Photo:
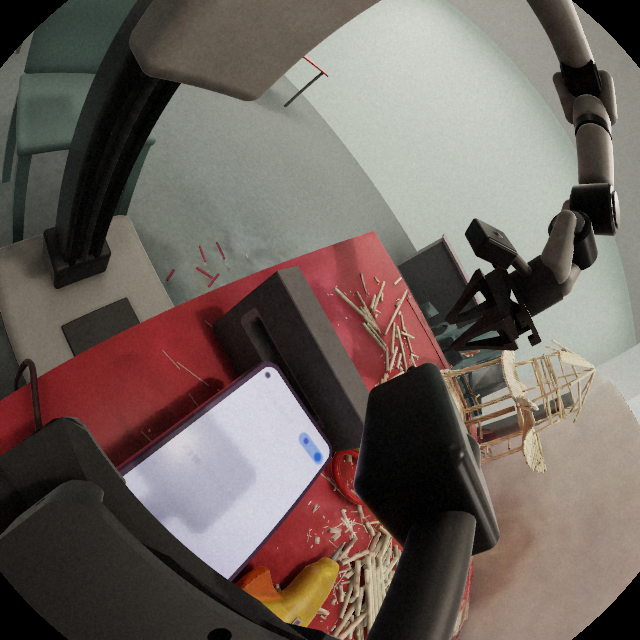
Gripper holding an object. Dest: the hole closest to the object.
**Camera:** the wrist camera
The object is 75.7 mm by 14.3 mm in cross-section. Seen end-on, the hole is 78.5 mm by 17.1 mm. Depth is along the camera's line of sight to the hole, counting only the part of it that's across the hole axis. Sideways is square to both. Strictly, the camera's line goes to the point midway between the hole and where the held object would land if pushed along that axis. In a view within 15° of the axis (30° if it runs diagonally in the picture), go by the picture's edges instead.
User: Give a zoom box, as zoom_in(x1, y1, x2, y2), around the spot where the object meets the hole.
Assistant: zoom_in(120, 270, 460, 610)
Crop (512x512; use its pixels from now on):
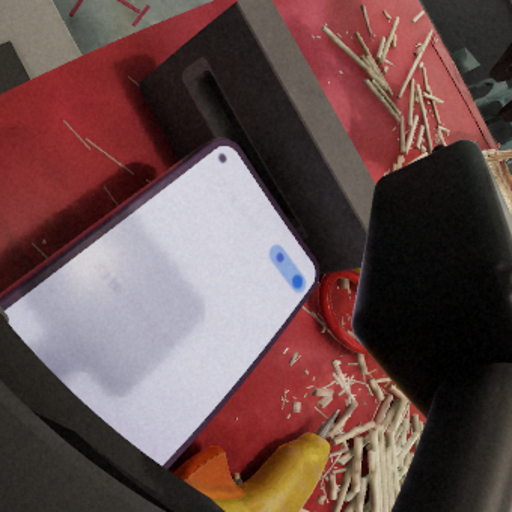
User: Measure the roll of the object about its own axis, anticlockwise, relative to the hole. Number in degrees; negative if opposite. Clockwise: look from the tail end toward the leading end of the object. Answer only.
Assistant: -1
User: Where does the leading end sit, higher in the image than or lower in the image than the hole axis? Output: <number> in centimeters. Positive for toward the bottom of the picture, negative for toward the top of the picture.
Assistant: 2.46
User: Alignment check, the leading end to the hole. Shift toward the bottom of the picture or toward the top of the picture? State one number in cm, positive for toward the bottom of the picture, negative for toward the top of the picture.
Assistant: -2.46
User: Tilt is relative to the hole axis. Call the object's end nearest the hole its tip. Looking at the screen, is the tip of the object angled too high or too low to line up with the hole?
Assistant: Too high
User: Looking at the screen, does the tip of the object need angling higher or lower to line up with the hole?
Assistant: Lower
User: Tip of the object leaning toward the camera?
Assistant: Yes
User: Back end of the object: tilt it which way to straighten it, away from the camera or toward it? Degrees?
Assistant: Toward the camera, 6°
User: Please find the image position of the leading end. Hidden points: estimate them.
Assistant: (270, 208)
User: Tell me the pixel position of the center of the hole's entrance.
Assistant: (242, 156)
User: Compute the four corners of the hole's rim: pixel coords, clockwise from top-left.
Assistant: (186, 84), (208, 68), (301, 227), (274, 233)
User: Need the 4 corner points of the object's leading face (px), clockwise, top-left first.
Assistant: (217, 146), (236, 138), (322, 265), (300, 266)
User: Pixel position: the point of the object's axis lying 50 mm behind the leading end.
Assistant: (190, 289)
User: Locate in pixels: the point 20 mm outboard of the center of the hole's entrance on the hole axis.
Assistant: (212, 177)
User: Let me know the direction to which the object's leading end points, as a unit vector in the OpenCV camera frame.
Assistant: [0.51, -0.38, 0.77]
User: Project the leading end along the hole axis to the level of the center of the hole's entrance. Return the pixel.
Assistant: (280, 199)
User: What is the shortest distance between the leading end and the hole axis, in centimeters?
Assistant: 2.46 cm
